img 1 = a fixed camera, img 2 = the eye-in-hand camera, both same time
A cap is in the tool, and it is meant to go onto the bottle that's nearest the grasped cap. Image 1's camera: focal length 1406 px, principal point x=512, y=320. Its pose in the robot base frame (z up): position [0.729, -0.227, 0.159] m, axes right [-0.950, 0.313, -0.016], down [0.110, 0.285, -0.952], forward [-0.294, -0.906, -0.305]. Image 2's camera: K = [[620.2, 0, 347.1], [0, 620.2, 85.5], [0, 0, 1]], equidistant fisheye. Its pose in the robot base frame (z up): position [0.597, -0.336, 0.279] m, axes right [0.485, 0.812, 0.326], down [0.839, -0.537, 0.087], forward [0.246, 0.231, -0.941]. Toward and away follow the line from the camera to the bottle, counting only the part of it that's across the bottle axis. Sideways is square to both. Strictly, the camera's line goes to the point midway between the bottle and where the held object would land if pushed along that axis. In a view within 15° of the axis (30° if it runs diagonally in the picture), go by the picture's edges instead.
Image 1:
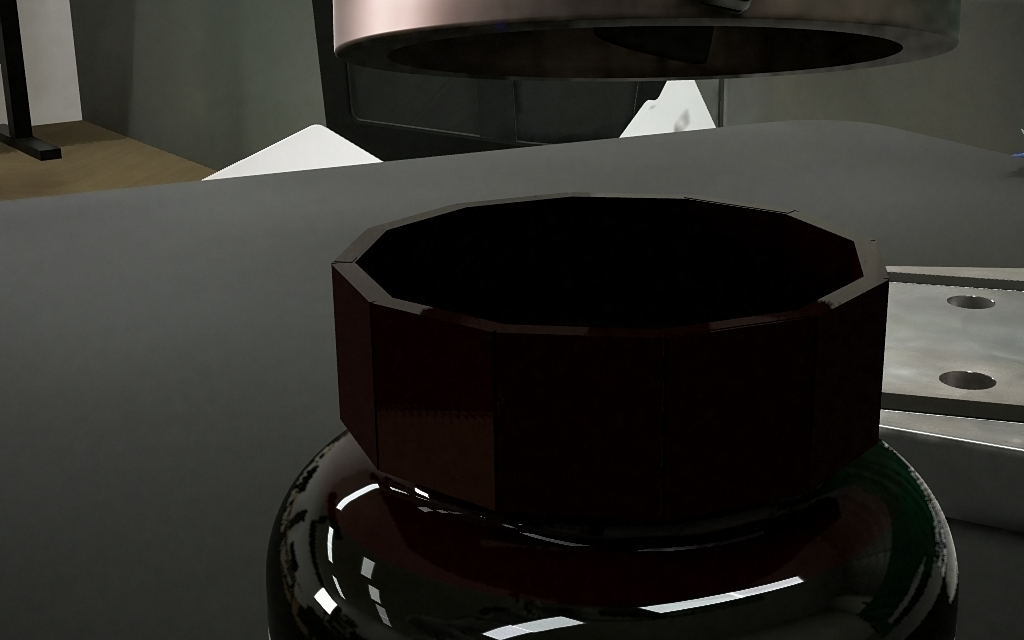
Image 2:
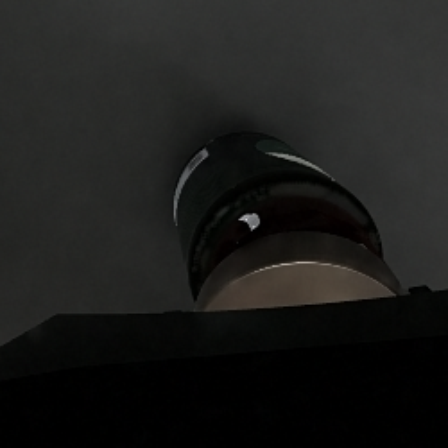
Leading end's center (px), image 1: x=640, y=56
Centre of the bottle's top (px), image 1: x=608, y=250
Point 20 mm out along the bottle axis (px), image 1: x=609, y=19
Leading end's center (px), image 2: x=302, y=330
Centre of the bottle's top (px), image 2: x=313, y=306
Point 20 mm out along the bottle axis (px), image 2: x=335, y=338
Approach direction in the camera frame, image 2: [-0.33, -0.09, 0.94]
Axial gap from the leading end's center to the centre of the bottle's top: 16.0 mm
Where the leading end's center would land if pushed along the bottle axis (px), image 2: x=286, y=304
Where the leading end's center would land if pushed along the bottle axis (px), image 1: x=638, y=230

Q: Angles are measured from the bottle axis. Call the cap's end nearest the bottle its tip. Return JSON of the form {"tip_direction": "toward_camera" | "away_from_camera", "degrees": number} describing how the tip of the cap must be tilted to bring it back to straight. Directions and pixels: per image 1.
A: {"tip_direction": "away_from_camera", "degrees": 13}

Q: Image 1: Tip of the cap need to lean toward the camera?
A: No

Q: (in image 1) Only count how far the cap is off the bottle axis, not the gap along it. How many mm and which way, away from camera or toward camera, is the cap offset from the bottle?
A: 7.2 mm away from the camera.

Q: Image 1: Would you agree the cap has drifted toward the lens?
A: No

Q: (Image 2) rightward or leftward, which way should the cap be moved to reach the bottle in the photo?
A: rightward
